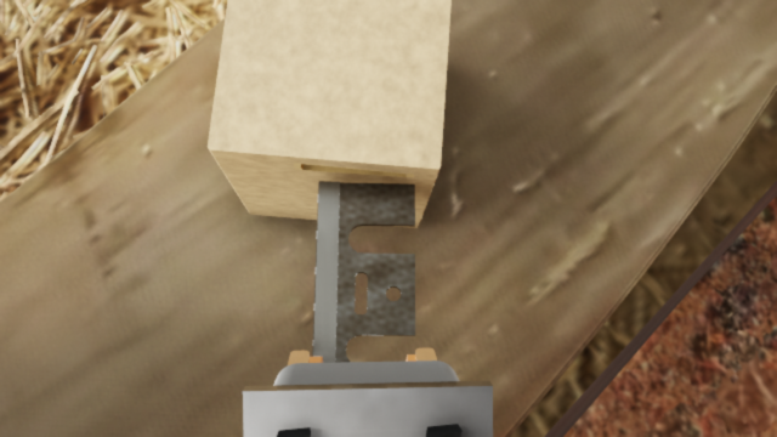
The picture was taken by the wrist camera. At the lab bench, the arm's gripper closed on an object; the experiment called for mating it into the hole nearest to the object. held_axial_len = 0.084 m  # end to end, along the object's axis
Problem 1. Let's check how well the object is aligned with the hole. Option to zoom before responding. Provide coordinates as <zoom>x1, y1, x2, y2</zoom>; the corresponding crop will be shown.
<zoom>170, 130, 470, 430</zoom>
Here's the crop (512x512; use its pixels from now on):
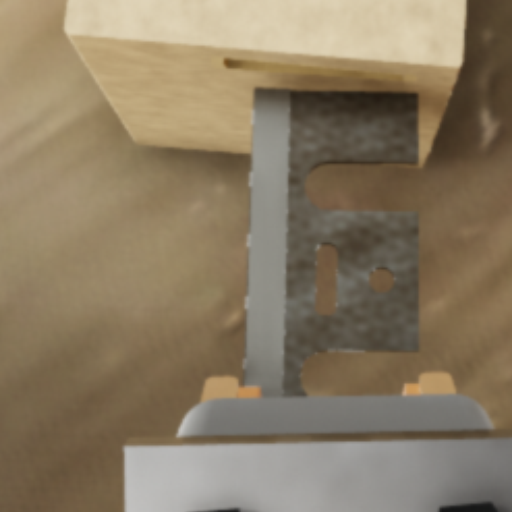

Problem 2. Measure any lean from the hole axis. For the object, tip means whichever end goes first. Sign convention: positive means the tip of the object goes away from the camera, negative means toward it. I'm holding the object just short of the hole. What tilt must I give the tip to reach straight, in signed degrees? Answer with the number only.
-3

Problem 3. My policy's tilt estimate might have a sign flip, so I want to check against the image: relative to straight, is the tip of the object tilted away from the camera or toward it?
The tip is tilted away from the camera.

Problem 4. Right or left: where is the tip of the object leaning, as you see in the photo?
left

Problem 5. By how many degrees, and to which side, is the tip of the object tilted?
4° to the left

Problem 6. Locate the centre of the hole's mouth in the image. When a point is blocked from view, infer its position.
(313, 70)

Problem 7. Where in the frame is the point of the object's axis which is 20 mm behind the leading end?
(333, 222)

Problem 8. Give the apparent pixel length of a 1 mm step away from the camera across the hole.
1.9

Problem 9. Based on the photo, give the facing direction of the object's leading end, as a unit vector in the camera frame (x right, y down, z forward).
[0.01, -0.96, 0.27]

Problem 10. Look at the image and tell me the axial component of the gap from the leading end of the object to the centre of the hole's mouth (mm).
2.4

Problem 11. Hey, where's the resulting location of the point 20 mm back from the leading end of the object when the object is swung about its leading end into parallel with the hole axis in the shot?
(324, 223)

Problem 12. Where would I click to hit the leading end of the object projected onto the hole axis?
(312, 86)

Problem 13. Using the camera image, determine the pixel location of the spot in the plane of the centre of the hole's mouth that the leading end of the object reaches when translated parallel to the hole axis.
(337, 76)
